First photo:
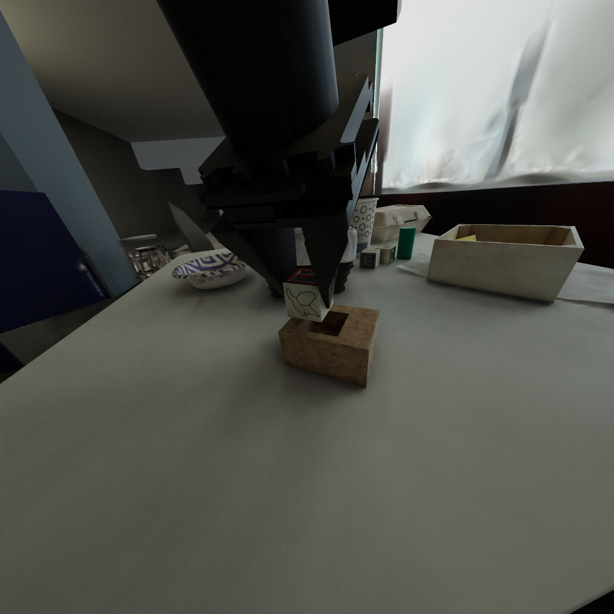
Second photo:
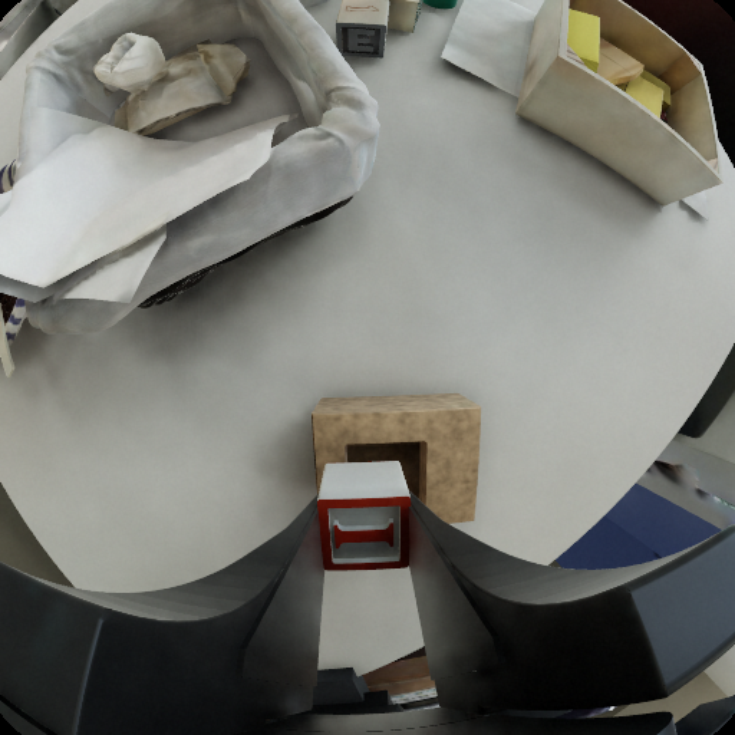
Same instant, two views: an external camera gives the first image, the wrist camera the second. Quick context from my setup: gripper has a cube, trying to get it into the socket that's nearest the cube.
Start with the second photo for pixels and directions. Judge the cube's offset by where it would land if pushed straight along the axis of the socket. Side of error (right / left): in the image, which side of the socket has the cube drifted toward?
Left
